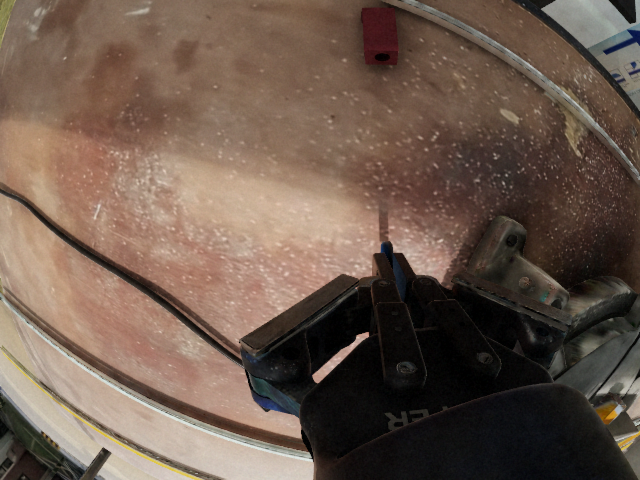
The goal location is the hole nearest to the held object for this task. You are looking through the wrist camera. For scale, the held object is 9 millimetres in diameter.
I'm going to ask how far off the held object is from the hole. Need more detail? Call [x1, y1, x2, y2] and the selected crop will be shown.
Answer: [220, 0, 570, 350]
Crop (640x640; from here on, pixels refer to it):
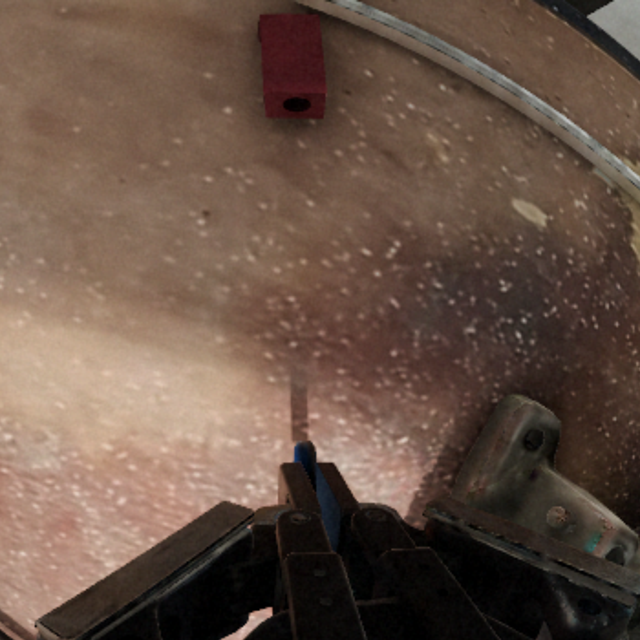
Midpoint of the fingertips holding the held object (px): [304, 488]
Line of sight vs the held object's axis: 80°
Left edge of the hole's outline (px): [282, 105]
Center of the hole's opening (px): [296, 104]

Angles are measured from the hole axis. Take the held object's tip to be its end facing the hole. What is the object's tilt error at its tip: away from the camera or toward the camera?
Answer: The tip is off by 16° away from the camera.

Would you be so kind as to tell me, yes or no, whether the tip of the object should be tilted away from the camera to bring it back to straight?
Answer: No
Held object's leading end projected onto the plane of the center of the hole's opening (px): [302, 104]
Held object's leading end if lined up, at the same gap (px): [298, 441]
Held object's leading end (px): [304, 441]
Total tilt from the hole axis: 16°
